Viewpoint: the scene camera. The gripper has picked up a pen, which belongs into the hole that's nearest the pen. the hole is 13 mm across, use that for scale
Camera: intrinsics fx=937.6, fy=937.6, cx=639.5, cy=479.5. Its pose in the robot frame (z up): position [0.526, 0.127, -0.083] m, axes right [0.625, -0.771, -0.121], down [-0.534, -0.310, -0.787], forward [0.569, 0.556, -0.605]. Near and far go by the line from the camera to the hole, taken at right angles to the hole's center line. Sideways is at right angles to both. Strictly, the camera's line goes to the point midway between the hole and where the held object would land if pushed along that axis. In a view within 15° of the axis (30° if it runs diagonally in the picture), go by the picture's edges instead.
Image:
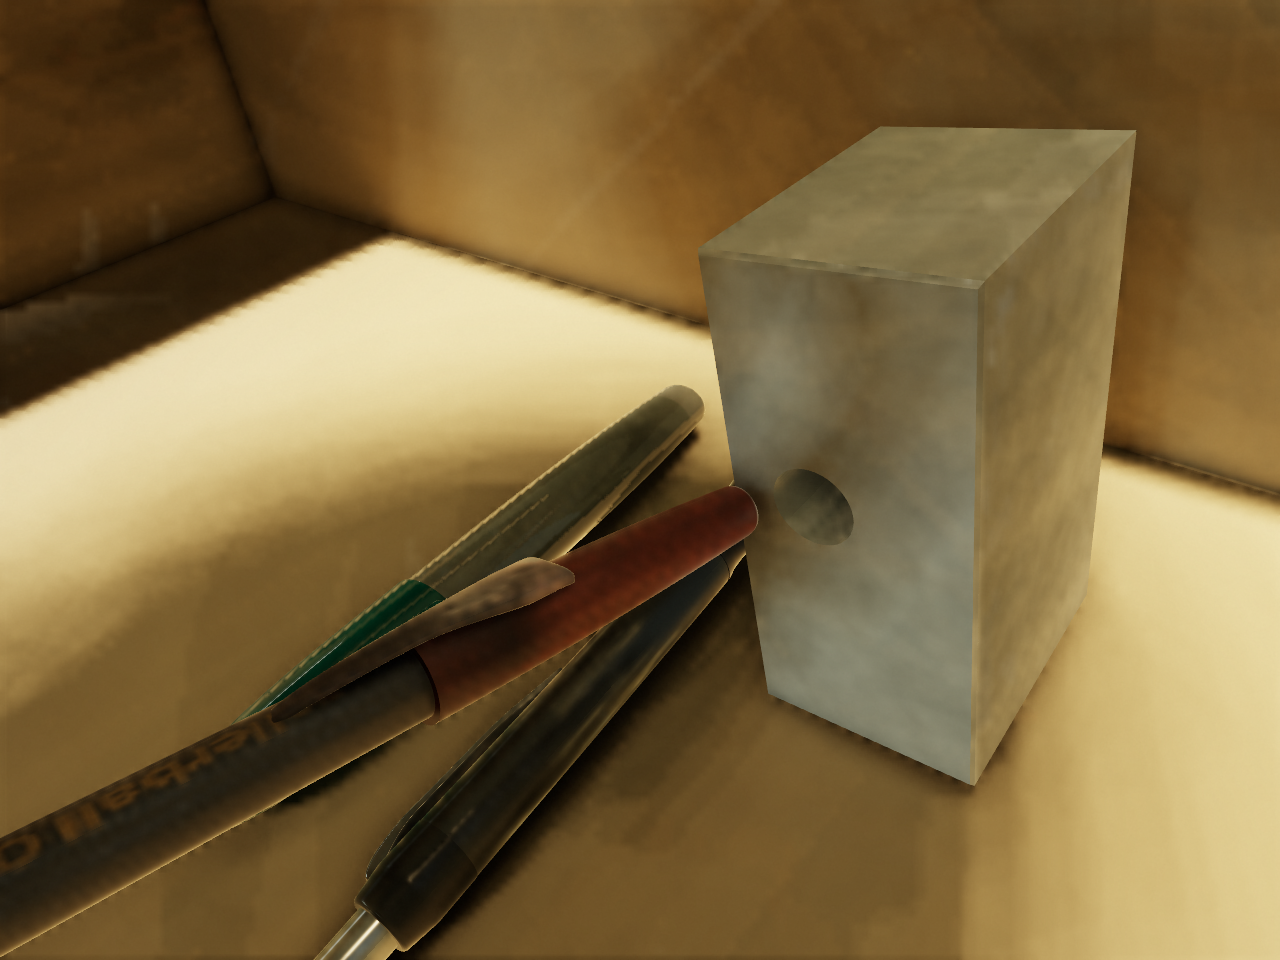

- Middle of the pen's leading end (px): (739, 509)
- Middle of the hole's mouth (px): (812, 507)
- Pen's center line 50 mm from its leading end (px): (453, 659)
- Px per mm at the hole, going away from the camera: 4.7
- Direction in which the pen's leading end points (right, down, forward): [0.71, -0.32, 0.63]
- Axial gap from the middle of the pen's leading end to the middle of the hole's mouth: 4 mm
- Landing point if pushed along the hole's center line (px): (754, 494)

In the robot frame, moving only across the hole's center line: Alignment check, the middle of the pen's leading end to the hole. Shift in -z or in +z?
+z

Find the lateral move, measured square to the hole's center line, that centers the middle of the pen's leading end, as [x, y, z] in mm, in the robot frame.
[0.0, -9.9, 1.7]

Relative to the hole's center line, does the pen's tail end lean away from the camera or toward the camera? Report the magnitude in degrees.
Toward, 7.0 degrees

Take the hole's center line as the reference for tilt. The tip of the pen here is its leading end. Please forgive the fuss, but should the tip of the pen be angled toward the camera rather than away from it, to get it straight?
Yes

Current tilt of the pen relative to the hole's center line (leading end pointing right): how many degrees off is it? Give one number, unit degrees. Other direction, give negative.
11.8

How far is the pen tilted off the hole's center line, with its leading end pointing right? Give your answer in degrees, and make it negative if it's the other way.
11.8

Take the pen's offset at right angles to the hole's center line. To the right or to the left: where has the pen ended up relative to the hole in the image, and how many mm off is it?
To the left, 7 mm

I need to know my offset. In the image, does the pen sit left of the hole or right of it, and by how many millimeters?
Left of it, 7 mm

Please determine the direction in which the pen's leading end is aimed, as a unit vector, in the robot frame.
[0.97, -0.10, -0.21]

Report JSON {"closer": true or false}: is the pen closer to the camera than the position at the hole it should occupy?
{"closer": false}

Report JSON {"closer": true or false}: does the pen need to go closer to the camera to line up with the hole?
{"closer": true}
